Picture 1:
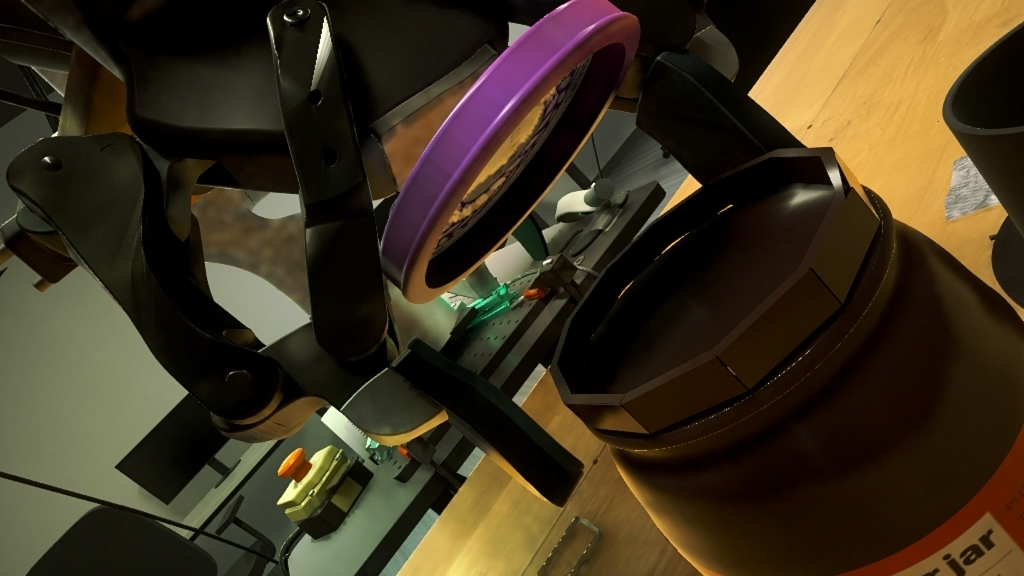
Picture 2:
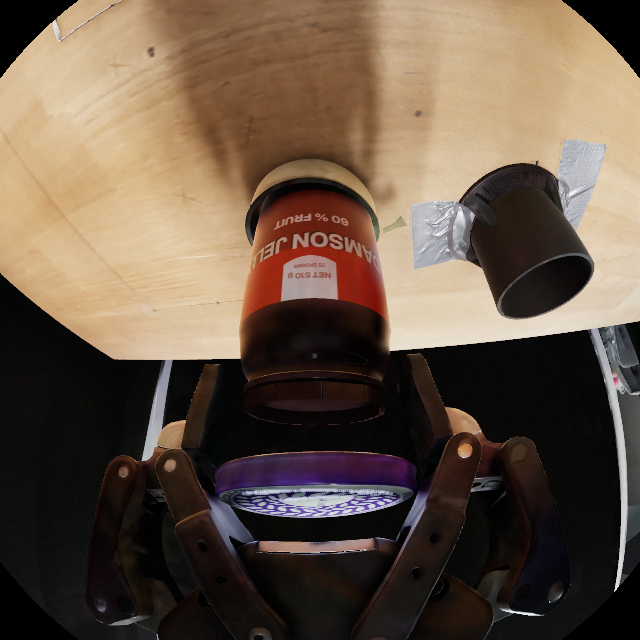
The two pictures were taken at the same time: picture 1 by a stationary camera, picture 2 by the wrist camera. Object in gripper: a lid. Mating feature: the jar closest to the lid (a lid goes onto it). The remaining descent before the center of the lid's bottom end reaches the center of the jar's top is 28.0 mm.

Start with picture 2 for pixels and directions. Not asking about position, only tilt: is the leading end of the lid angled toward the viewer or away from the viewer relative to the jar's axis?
away
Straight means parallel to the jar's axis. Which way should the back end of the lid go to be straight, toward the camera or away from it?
Away from the camera, by 18.1°.
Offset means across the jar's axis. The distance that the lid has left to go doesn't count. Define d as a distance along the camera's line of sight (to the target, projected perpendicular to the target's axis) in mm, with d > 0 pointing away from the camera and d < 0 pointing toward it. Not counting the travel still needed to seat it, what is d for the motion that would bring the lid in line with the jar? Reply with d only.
19
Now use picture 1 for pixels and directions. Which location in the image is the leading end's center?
(527, 176)
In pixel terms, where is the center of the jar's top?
(676, 268)
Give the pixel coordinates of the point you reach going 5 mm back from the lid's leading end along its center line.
(507, 160)
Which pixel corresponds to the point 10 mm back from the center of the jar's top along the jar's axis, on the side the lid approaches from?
(638, 228)
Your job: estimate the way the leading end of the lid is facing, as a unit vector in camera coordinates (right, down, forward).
[0.75, 0.65, -0.09]
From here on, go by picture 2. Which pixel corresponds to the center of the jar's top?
(315, 415)
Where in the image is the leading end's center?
(316, 484)
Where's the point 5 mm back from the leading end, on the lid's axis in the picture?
(316, 497)
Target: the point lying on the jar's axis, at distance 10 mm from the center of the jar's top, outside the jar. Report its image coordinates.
(315, 438)
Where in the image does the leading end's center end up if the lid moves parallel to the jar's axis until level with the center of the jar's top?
(315, 406)
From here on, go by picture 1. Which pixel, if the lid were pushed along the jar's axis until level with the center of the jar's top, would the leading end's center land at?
(621, 274)
